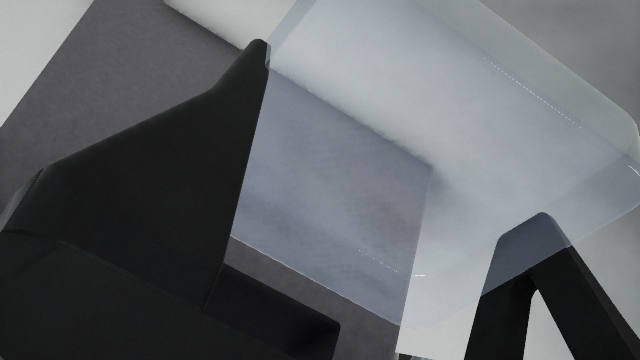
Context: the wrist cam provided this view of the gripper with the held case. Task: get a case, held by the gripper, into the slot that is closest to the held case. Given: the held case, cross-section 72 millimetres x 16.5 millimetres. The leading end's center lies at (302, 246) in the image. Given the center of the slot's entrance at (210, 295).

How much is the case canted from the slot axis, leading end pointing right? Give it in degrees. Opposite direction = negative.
-5
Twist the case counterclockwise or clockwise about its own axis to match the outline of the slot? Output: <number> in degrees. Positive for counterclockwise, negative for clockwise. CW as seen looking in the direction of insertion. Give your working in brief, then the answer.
Across its leading end, its midline runs from (184, 181) to (407, 304)
Matched to the slot, that would run from (185, 179) to (407, 306)
So it's rolled about 1° counterclockwise
So: -1
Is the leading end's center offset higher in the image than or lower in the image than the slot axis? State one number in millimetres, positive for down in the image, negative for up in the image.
-6.6
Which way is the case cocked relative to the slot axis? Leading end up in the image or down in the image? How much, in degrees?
Down, 8°
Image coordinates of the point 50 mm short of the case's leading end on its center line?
(440, 128)
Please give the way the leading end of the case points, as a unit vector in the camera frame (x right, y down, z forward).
[-0.55, 0.52, 0.65]
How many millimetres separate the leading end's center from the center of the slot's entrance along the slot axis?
25.2 mm
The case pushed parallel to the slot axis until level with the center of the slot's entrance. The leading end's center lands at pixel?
(259, 280)
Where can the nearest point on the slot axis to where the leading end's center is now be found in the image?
(251, 261)
